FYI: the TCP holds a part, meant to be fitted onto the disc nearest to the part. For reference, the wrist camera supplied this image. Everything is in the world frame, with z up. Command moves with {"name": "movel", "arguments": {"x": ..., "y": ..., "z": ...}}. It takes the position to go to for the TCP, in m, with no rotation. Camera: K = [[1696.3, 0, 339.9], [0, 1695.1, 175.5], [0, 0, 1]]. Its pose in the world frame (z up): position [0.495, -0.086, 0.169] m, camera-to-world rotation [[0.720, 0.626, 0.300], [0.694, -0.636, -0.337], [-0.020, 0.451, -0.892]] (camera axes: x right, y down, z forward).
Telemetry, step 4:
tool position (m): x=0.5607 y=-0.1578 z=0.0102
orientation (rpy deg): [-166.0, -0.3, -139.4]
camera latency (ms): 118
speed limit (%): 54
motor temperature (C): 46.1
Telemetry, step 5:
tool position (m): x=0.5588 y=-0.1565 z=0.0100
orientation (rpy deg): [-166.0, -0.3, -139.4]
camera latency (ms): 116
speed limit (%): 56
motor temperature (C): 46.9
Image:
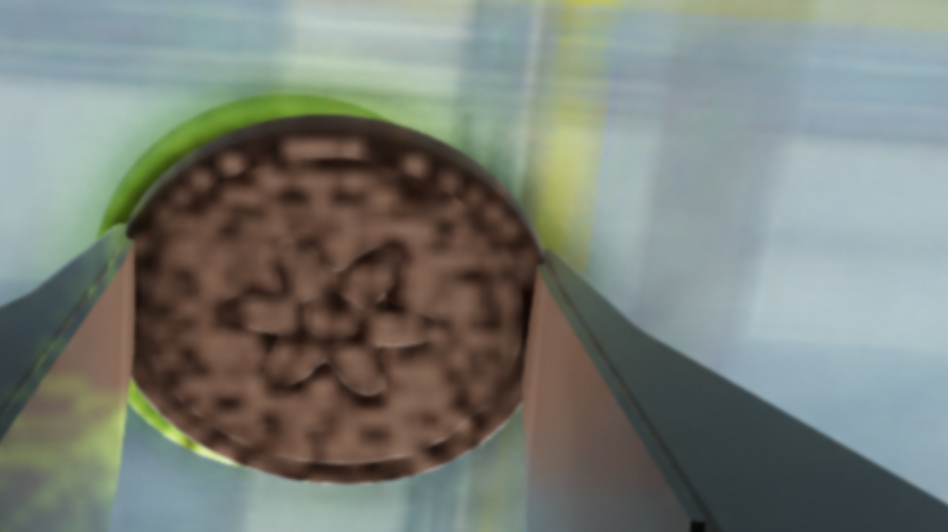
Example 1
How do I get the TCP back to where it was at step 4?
{"name": "movel", "arguments": {"x": 0.5607, "y": -0.1578, "z": 0.0102}}
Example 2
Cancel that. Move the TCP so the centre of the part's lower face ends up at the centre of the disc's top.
{"name": "movel", "arguments": {"x": 0.5571, "y": -0.1621, "z": 0.0085}}
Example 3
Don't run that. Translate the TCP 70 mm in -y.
{"name": "movel", "arguments": {"x": 0.5588, "y": -0.2265, "z": 0.0100}}
